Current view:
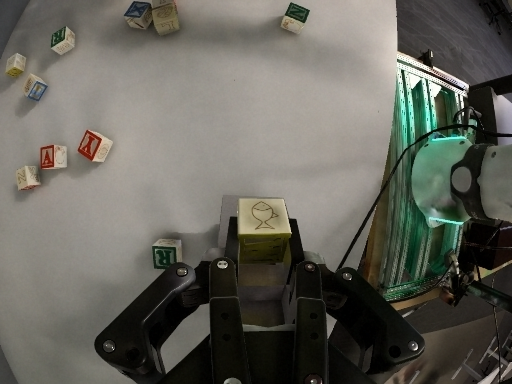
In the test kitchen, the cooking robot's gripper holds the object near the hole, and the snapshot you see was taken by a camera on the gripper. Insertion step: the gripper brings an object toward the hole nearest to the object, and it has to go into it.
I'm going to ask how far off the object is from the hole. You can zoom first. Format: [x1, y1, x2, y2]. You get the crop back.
[180, 180, 310, 310]
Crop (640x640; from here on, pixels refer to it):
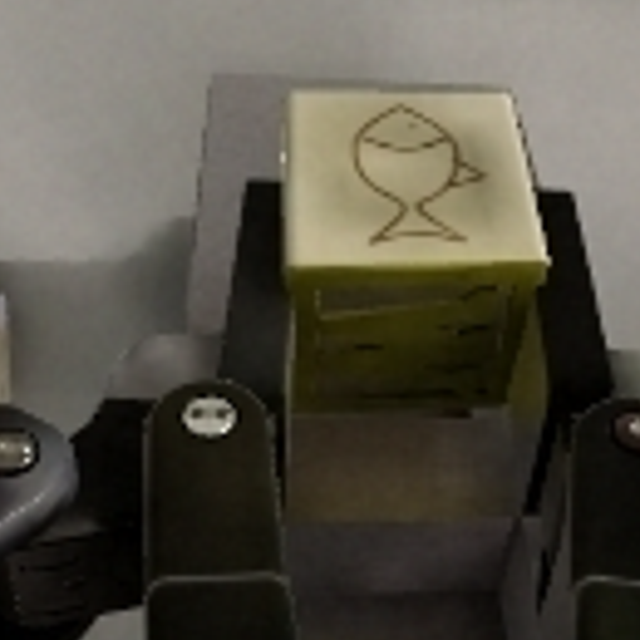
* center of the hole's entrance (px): (385, 339)
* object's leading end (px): (390, 323)
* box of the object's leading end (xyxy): [281, 240, 512, 416]
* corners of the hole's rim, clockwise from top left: (279, 264), (475, 270), (504, 420), (278, 417)
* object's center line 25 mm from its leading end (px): (407, 197)
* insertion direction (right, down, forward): [-0.09, 0.86, 0.51]
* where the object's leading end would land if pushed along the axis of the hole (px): (381, 381)
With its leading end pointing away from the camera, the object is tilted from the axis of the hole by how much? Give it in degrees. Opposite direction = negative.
8
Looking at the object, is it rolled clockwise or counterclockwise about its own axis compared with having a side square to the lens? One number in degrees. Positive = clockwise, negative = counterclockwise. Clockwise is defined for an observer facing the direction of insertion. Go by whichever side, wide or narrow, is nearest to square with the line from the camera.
-10
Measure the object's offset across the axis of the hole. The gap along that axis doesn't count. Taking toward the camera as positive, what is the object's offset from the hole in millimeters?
8.8 mm
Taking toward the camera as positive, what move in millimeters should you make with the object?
-8.8 mm
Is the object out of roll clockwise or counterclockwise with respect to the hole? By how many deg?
counterclockwise, 1°
